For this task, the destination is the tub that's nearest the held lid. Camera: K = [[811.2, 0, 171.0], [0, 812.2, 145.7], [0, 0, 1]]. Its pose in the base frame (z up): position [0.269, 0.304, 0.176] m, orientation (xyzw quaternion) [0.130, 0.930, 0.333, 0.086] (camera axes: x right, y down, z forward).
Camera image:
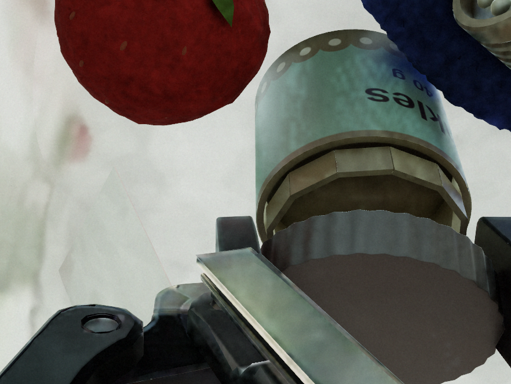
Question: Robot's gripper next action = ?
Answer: Swing the held lid's tail end 6° right and 5° toward the camera, pivoting on its leading end. Move the held lid 2.0 mm away from the camera. Then push it straight on.
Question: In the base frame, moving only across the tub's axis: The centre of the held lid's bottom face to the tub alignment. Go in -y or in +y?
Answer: +y
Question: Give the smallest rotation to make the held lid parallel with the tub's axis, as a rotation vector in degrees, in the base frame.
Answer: [5, -6, 0]
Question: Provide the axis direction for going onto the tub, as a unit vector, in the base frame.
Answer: [0.00, 0.00, -1.00]
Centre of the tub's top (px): [365, 243]
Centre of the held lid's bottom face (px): [368, 287]
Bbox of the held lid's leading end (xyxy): [246, 209, 497, 351]
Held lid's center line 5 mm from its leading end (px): [368, 308]
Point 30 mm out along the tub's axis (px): [383, 362]
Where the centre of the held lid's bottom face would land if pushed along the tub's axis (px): [361, 238]
